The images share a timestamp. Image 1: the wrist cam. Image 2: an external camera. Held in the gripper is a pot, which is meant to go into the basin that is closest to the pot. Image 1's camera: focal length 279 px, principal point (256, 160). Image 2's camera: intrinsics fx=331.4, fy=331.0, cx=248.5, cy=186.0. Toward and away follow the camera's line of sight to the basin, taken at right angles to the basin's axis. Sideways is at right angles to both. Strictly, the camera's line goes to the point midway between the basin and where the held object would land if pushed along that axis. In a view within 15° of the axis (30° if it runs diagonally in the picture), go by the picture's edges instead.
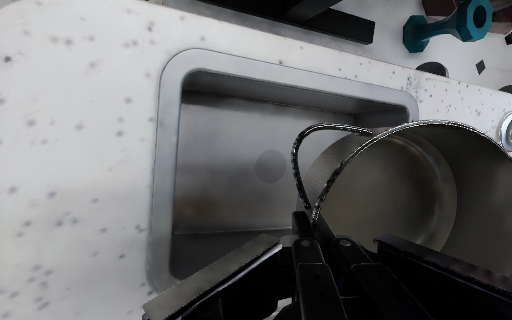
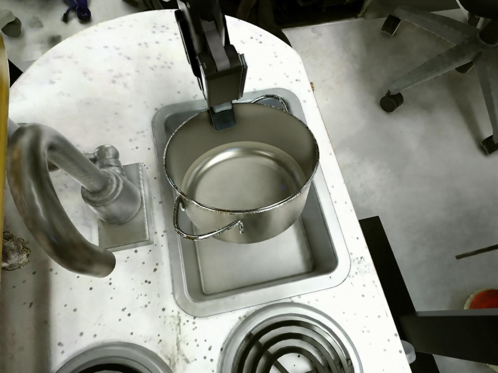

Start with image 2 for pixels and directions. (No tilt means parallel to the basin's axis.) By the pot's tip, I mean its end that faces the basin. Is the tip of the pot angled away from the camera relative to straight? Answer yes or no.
no
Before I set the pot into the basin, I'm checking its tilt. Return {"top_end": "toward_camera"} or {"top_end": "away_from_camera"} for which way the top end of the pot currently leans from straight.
{"top_end": "away_from_camera"}
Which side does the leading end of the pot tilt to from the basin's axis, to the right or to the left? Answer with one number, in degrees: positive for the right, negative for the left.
5
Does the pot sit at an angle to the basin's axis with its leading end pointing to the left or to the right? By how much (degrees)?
5° right
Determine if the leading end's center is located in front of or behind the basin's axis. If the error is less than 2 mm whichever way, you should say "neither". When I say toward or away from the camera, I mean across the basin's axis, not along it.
in front
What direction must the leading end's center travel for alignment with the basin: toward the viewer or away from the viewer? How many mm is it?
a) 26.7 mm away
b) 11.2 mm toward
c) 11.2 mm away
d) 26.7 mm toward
a
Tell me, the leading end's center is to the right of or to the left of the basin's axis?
right
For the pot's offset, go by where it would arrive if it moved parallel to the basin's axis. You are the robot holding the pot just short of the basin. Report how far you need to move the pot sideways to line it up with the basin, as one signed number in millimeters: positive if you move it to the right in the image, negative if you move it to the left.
-1.8 mm
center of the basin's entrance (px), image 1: (307, 184)
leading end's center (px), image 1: (368, 204)
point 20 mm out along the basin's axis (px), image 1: (320, 189)
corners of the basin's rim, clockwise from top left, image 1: (182, 67), (411, 107), (385, 257), (167, 286)
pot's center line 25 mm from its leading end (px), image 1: (386, 215)
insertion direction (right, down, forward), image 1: [-0.39, -0.16, 0.91]
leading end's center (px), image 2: (244, 194)
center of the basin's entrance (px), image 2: (243, 186)
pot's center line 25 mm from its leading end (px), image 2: (243, 178)
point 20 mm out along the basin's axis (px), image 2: (243, 179)
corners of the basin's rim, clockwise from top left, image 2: (161, 115), (286, 95), (340, 271), (187, 305)
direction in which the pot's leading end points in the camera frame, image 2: [0.04, 0.63, 0.78]
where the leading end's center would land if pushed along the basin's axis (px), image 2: (243, 209)
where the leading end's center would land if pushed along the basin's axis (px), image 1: (330, 189)
